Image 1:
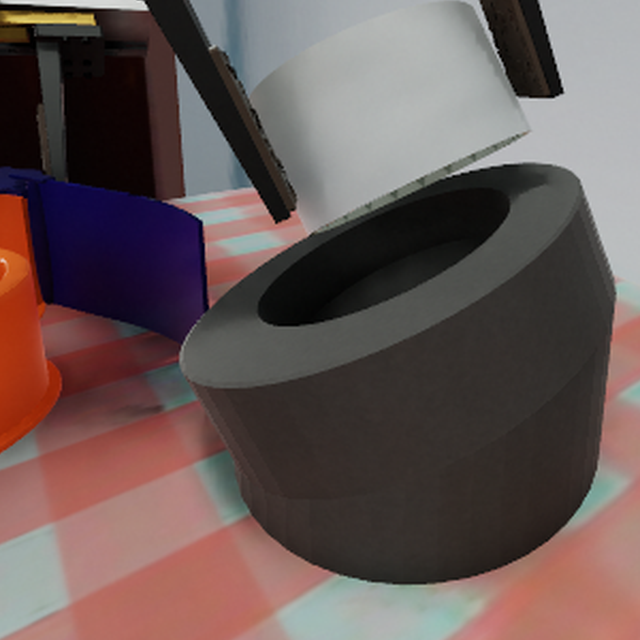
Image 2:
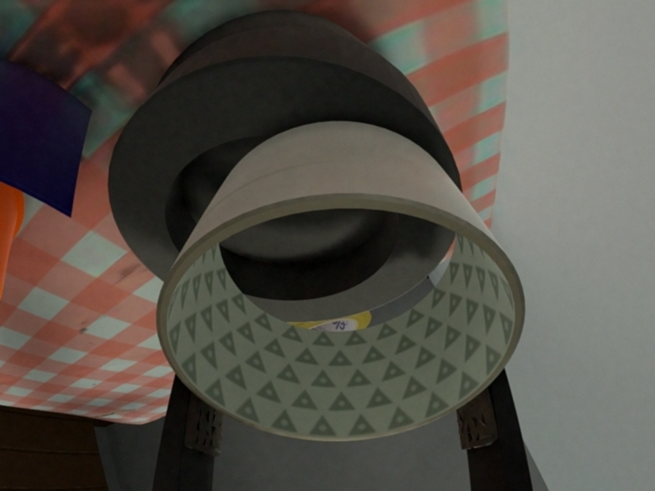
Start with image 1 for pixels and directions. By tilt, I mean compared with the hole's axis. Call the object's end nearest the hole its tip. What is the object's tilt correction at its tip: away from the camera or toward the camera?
The tip needs 15° away from the camera.
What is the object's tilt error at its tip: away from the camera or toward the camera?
The tip is off by 15° toward the camera.
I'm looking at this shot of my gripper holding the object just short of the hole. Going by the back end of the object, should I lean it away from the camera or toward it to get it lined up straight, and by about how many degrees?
Toward the camera, 15°
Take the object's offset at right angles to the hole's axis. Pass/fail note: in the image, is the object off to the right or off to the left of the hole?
Off to the right
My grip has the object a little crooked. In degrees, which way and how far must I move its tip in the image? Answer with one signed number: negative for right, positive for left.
2°
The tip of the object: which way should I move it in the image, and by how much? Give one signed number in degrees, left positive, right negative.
2°
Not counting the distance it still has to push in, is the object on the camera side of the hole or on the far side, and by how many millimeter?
On the far side, 9.6 mm.
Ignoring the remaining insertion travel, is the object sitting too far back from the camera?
Yes.
